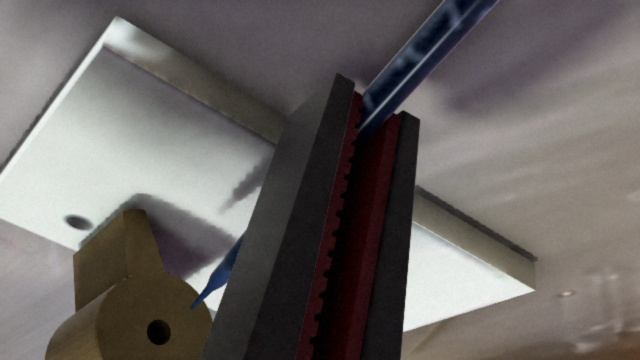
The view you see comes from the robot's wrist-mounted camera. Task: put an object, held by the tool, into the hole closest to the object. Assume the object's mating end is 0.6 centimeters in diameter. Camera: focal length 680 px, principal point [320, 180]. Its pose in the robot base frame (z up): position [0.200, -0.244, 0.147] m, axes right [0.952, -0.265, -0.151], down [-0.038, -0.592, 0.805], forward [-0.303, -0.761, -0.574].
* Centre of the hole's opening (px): [159, 332]
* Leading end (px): [191, 308]
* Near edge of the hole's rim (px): [148, 338]
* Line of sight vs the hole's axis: 28°
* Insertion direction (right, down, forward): [-0.60, 0.39, 0.70]
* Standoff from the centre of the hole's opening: 10.8 mm
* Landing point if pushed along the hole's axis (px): [174, 317]
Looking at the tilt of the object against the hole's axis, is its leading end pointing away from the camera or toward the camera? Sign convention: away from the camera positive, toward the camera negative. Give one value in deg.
-5
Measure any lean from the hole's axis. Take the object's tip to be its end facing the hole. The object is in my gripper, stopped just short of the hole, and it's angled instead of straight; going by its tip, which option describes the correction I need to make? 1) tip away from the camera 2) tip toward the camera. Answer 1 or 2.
1
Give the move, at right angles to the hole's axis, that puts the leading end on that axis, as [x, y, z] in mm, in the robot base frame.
[-2.0, 2.7, 6.0]
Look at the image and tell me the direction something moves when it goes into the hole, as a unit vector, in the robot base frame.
[-0.80, -0.60, 0.00]
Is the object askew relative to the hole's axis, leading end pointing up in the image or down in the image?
Down
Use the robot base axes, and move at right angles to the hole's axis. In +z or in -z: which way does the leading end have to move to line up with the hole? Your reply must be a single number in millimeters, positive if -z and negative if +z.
-6.0
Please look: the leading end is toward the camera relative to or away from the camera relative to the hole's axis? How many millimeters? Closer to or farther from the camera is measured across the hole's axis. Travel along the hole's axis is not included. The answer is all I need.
Away, 6.7 mm
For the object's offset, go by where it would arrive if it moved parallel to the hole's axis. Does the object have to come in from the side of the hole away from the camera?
Yes
